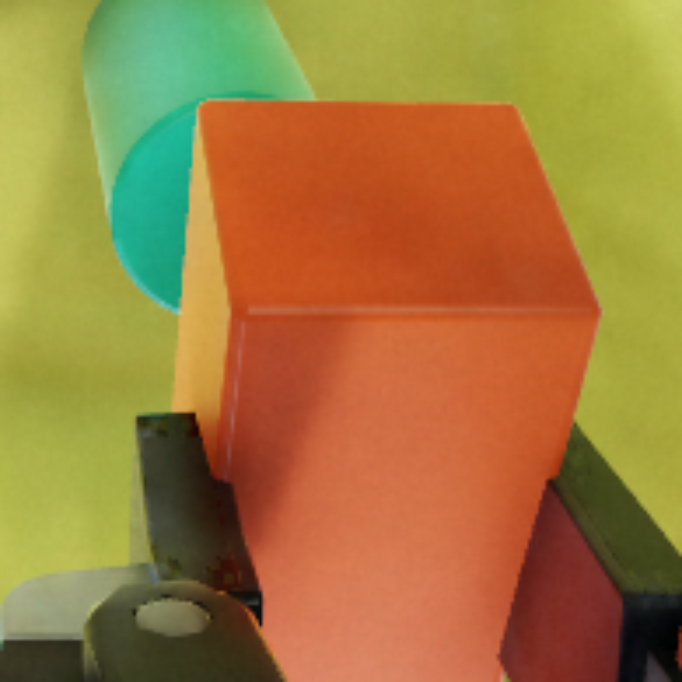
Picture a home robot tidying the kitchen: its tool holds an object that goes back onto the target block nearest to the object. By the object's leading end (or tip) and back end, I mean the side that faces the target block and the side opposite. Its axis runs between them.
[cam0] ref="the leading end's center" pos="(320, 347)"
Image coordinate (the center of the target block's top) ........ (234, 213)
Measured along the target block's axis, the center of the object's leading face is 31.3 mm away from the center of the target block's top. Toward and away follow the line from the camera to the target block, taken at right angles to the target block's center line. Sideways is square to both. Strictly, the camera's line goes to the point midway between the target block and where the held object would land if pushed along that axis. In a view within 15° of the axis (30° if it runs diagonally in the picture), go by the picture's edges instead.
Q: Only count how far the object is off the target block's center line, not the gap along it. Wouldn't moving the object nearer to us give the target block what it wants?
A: Yes

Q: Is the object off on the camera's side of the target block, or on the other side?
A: the other side

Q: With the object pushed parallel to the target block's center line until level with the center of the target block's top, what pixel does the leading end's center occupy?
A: (273, 227)

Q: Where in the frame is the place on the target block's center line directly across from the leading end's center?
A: (274, 332)

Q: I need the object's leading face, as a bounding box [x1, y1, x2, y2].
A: [158, 94, 519, 554]

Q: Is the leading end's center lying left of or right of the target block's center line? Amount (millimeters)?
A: Right, 3.7 mm

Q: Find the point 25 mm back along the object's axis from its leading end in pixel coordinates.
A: (359, 535)

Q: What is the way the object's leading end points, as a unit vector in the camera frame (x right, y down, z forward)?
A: [-0.02, -0.62, 0.78]

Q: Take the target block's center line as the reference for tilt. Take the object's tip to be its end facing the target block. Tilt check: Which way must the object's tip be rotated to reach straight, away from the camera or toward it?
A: The tip must be rotated 14° away from the camera.

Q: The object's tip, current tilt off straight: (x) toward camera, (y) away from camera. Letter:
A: x
